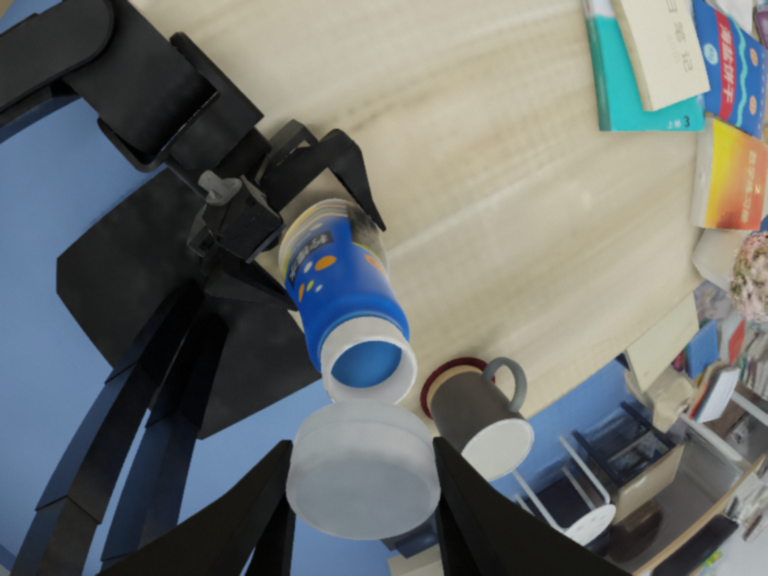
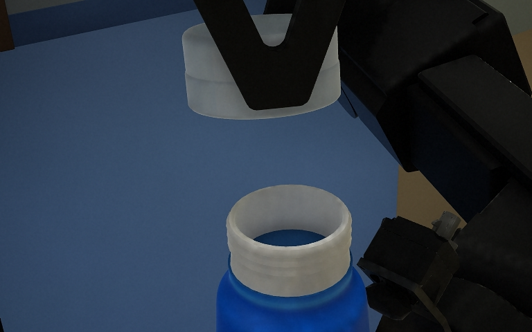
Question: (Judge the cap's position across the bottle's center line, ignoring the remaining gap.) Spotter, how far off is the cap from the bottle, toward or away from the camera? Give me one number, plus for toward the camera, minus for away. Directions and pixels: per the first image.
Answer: -2.7 mm
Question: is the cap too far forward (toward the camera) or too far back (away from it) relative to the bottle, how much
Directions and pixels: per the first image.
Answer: too far back, 2.7 mm
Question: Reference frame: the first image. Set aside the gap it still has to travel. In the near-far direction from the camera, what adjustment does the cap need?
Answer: Move it nearer the camera.
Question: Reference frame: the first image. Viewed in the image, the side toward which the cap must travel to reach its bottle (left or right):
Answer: Right
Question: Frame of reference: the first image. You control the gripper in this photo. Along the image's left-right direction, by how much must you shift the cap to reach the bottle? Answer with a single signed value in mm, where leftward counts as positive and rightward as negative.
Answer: -9.5 mm
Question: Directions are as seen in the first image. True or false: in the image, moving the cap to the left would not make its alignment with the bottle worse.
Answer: False
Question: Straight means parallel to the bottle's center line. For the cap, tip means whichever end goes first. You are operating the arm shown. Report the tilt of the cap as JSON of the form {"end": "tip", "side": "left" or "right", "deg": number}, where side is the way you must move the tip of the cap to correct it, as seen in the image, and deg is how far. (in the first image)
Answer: {"end": "tip", "side": "left", "deg": 10}
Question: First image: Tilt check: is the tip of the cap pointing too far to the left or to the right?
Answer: right
